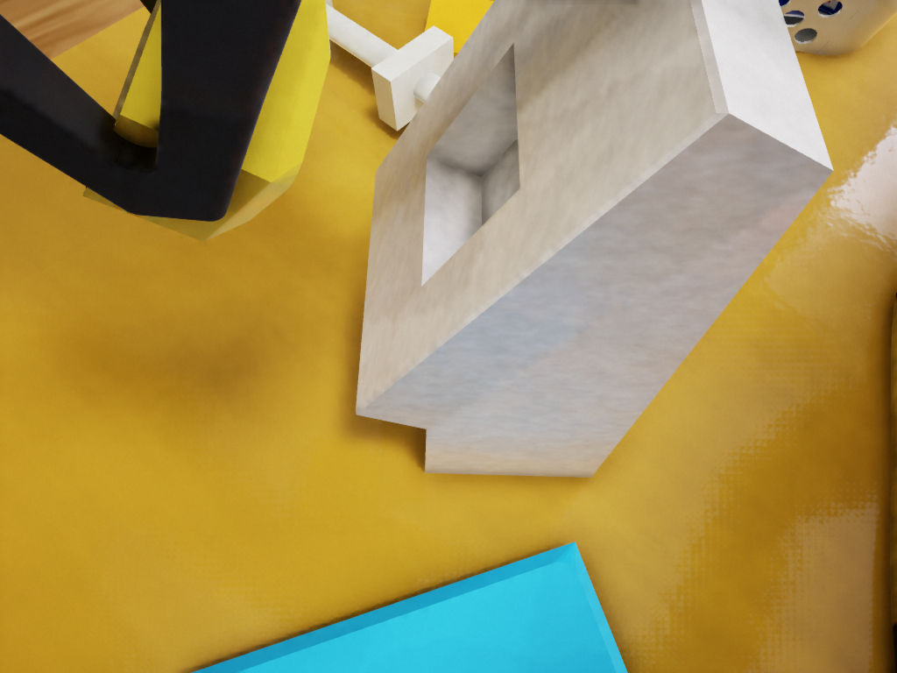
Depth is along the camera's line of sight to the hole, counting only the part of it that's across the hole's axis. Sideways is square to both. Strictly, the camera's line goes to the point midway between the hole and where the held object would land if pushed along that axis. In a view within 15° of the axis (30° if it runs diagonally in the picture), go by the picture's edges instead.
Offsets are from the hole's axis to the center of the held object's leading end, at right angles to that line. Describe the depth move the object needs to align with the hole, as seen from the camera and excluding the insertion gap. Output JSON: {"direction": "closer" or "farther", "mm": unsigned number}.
{"direction": "farther", "mm": 6.9}

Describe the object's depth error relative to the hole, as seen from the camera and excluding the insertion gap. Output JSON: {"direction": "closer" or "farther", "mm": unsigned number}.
{"direction": "closer", "mm": 6.9}

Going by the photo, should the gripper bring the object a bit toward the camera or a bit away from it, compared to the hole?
A bit away from the camera, 6.9 mm.

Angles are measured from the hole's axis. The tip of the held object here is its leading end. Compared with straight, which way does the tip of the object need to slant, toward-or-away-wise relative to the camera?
Toward the camera

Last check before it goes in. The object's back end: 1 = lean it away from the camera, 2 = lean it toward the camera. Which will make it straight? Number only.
1

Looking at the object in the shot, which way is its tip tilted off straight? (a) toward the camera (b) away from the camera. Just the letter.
b

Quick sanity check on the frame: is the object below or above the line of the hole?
Below

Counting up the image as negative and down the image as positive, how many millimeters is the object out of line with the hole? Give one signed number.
+6.6 mm

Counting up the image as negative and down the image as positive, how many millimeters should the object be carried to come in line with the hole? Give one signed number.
-6.6 mm

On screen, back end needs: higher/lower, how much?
Lower, 6°

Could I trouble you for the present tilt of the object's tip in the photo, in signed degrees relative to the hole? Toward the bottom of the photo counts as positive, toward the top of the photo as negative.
+6°
